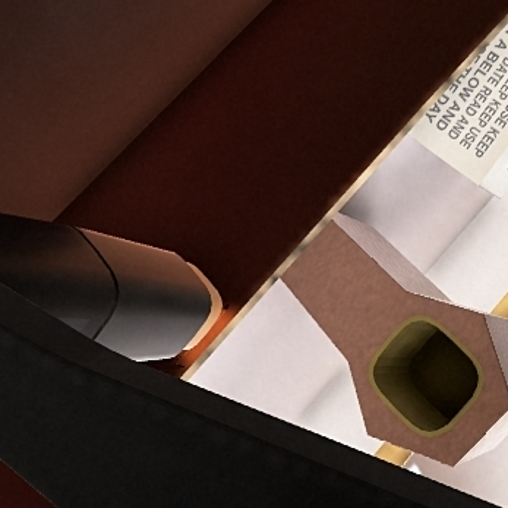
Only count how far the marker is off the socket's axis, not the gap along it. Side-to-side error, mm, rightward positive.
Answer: -10.4 mm
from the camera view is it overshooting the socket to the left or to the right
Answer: to the left
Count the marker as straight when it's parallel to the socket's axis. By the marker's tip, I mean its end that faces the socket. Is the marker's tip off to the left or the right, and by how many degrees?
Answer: The right, 5.2°
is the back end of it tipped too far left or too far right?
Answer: left
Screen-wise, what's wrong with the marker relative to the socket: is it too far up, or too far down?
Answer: It's too far up on the screen.
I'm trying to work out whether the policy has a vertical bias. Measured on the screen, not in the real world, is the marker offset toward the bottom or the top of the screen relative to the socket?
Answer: Top
